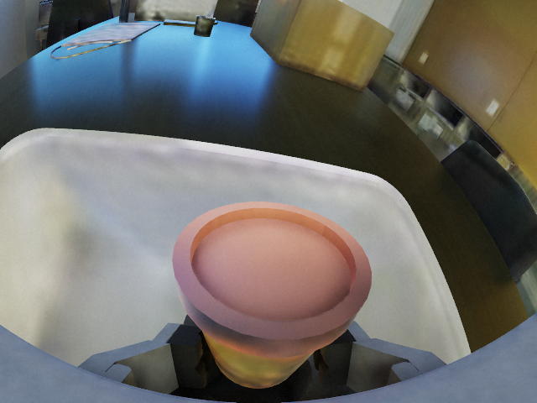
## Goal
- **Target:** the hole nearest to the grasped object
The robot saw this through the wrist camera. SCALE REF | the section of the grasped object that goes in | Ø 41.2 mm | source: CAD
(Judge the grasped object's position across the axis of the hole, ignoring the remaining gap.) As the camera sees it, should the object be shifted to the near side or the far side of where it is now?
the near side
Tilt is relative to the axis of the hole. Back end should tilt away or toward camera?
away
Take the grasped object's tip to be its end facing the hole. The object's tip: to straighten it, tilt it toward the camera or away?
Toward, by 18°.
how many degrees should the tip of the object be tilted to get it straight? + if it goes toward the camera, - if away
+18°
